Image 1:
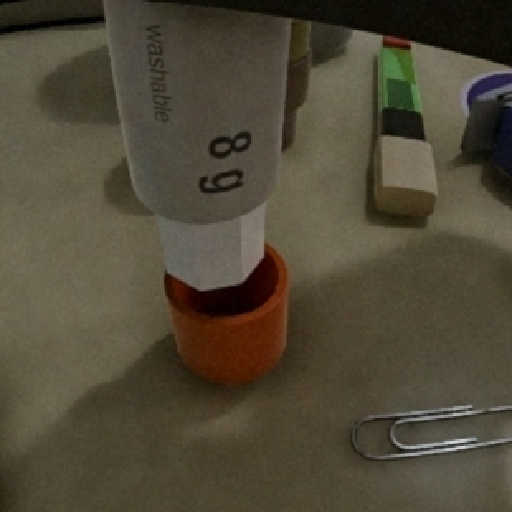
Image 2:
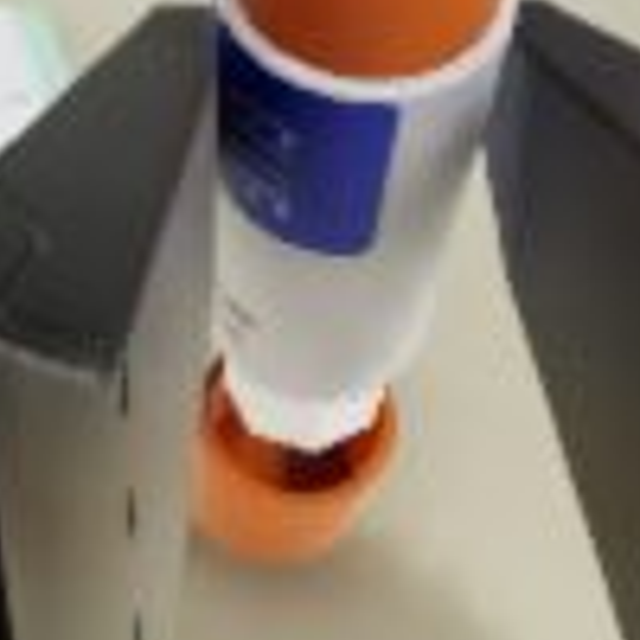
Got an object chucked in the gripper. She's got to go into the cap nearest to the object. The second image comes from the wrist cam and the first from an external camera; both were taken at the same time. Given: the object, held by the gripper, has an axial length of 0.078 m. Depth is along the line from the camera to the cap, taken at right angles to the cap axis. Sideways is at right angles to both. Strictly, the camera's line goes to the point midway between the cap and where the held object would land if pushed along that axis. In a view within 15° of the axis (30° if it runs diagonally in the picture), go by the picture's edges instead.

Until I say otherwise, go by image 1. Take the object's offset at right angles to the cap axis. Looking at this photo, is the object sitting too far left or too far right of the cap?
It's sitting too far left.
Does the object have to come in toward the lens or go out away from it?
in
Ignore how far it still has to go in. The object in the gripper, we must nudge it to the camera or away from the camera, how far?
To the camera, 0.6 mm.
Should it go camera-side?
Yes.
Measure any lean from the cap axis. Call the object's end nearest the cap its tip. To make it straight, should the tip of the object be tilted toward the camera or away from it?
The tip should be tilted 6° toward the camera.
